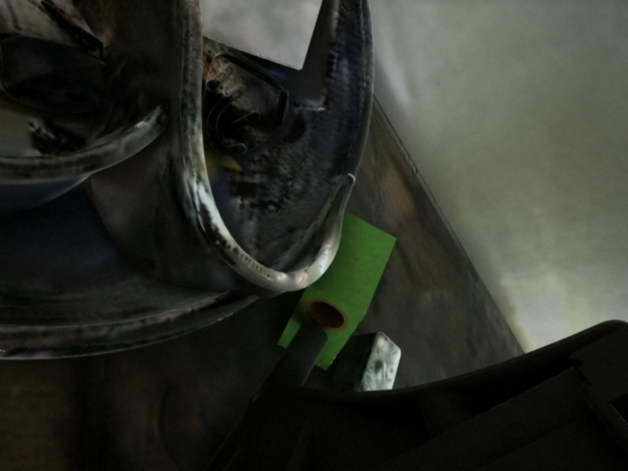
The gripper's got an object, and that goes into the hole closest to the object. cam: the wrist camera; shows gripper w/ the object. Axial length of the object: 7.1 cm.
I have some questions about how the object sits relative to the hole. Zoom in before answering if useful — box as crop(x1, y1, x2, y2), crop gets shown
crop(250, 290, 370, 410)
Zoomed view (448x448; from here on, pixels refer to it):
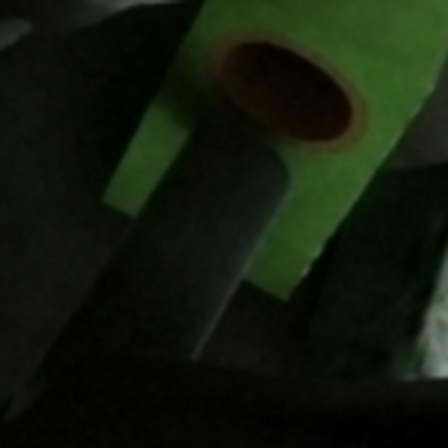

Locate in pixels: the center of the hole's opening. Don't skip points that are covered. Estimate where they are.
(285, 92)

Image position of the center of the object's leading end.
(247, 151)

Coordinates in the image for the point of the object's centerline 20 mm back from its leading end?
(152, 307)

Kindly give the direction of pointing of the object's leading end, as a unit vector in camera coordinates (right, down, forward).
[0.45, -0.61, 0.66]

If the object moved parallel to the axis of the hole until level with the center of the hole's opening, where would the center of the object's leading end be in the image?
(251, 142)

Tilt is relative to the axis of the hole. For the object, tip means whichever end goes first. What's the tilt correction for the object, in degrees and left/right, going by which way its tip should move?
5° left

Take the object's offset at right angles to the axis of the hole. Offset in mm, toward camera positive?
-9.3 mm

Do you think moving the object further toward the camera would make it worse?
No

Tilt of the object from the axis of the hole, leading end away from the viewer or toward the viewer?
toward

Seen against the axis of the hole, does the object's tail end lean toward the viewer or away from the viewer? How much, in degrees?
away, 4 deg
